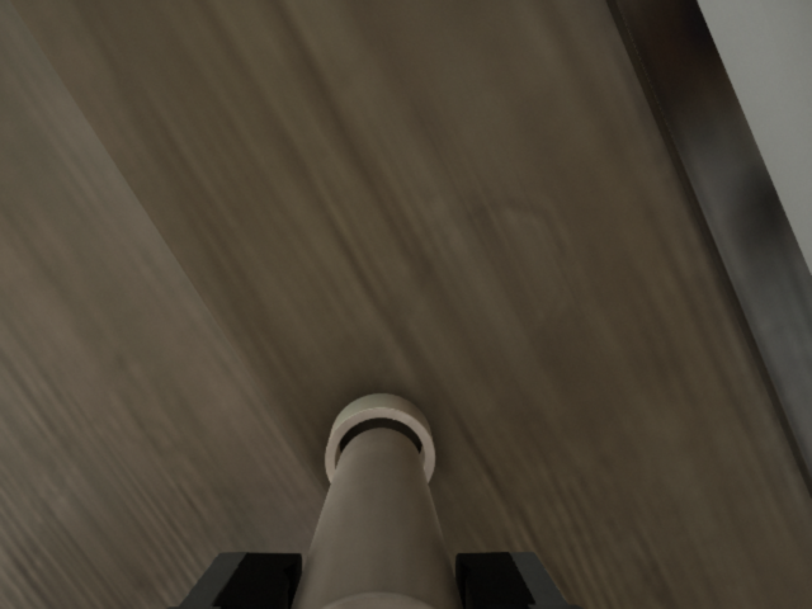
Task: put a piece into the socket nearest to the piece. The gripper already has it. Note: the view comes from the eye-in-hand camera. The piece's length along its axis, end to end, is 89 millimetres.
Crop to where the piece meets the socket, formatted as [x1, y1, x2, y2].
[240, 279, 570, 609]
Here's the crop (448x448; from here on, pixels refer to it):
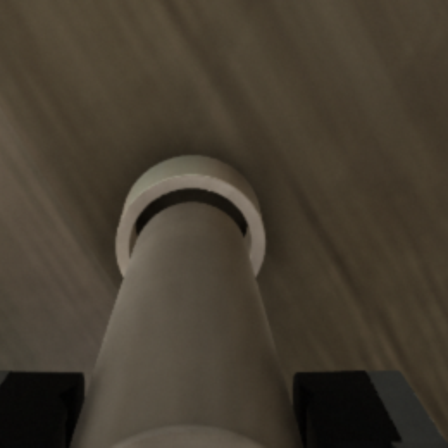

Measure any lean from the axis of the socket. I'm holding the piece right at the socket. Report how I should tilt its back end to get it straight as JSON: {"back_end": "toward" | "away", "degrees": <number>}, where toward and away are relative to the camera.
{"back_end": "away", "degrees": 11}
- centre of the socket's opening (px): [190, 246]
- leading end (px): [190, 259]
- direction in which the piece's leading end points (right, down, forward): [-0.05, 0.04, 1.00]
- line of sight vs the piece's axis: 20°
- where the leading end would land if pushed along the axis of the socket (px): [190, 244]
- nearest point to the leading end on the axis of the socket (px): [190, 261]
